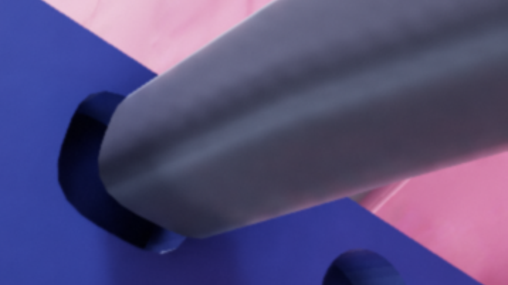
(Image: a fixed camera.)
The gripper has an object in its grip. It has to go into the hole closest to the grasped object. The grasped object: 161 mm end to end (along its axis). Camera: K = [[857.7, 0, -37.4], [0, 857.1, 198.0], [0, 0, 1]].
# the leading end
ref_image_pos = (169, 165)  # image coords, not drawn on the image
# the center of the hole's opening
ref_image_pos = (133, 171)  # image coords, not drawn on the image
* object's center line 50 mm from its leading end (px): (400, 56)
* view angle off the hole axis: 37.6 degrees
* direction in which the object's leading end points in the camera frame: [-0.27, 0.20, 0.94]
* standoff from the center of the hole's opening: 3.6 mm
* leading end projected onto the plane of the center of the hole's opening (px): (156, 170)
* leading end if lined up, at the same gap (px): (146, 166)
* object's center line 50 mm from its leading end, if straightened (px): (449, 61)
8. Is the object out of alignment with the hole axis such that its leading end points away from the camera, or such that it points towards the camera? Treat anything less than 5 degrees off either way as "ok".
away
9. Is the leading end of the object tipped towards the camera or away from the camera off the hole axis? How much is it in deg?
away, 7.6 degrees
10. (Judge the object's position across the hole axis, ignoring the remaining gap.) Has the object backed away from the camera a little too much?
Yes
